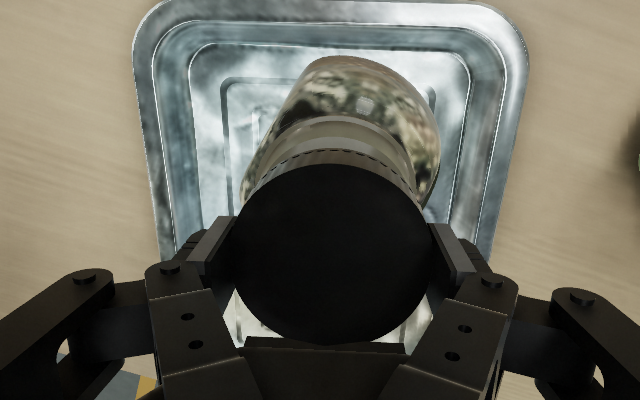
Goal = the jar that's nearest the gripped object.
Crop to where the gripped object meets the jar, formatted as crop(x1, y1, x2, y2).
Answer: crop(170, 90, 480, 400)
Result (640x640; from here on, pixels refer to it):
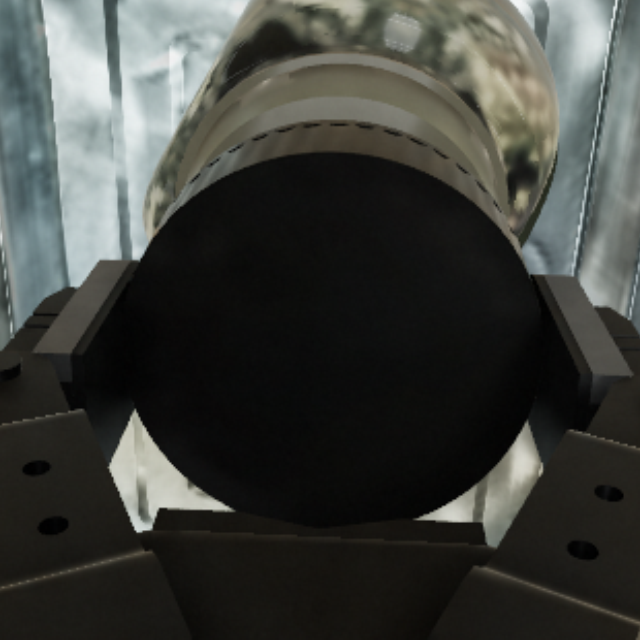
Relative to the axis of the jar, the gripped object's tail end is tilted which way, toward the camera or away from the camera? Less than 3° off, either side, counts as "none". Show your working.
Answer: Leading end at (334, 304)
10 mm back along its center line: (332, 330)
If it were straight, that would be at (332, 336)
The difference has a component of 5.7 px toward the camera
At about 5.44 px/mm, that's 5.7 / 5.44 = 1.0 mm
Its tail end leans asin(1.0 / 10) = 6° that way, so its leading end points away from the camera
Answer: toward
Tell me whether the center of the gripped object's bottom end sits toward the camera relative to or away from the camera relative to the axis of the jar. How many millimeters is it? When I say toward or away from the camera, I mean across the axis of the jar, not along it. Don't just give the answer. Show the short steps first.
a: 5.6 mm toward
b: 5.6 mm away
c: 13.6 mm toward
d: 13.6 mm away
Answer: Leading end at (334, 304), jar at (337, 249)
Gap along the axis ≈ 9.6 mm
Pushed straight on, it lands at (336, 277)
Its miss has a component of 28.3 px away from the camera
Scale that way ≈ 5.07 px/mm
Offset = 28.3 / 5.07 = 5.6 mm
Answer: b
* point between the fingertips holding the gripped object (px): (334, 325)
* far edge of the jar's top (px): (328, 382)
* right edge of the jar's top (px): (497, 259)
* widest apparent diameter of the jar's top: 316 px
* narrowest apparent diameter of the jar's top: 284 px
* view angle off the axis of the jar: 27°
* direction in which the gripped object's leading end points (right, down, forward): [0.05, -0.33, 0.94]
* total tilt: 6°
